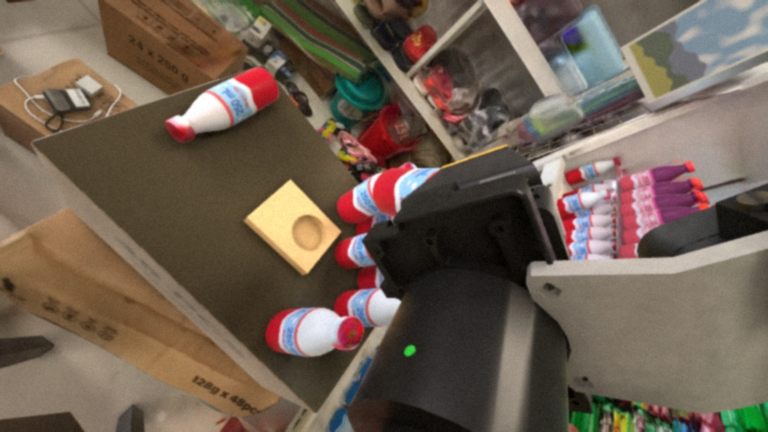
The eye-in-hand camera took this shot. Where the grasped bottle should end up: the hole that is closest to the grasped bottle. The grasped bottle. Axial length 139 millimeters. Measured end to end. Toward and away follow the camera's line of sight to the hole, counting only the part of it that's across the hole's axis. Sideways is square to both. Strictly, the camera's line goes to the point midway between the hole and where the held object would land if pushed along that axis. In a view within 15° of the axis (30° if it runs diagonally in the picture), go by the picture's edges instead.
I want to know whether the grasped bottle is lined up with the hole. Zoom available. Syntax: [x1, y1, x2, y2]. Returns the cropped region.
[290, 130, 460, 300]
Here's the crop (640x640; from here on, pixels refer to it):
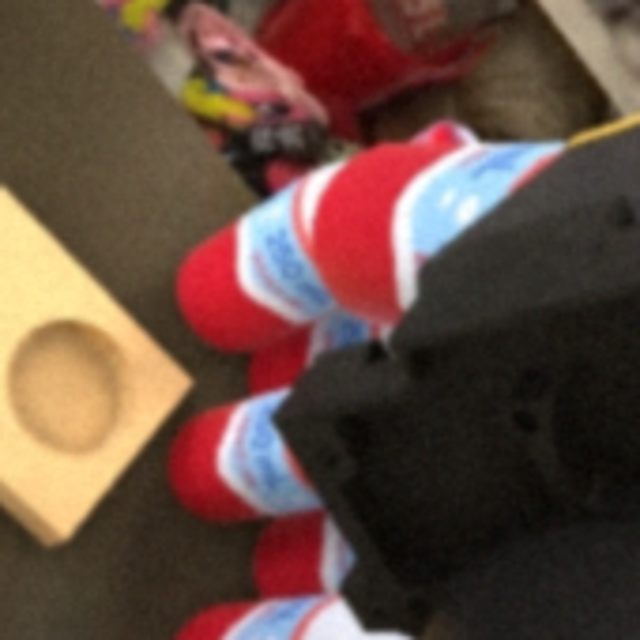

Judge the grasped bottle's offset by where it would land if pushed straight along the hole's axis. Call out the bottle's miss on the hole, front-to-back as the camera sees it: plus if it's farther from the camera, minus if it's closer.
+22.8 mm

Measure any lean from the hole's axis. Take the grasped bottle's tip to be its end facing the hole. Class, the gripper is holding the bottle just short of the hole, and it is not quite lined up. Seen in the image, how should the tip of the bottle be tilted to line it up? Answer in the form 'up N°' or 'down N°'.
down 17°

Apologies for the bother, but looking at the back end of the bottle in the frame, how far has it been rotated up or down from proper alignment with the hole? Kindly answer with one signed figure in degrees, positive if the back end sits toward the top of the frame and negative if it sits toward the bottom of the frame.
-17°

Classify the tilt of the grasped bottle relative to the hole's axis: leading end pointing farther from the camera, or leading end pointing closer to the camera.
farther

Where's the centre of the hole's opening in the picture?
[73, 386]

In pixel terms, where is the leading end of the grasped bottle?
[385, 232]

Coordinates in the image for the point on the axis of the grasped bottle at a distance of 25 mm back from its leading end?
[435, 240]

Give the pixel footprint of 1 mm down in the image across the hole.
2.9

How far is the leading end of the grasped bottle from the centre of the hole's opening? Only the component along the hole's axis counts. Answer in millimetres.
Can't tell exactly from this far: about 119 to 160 mm. A closer look would help.

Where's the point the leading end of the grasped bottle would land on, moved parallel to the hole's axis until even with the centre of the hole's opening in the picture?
[132, 371]
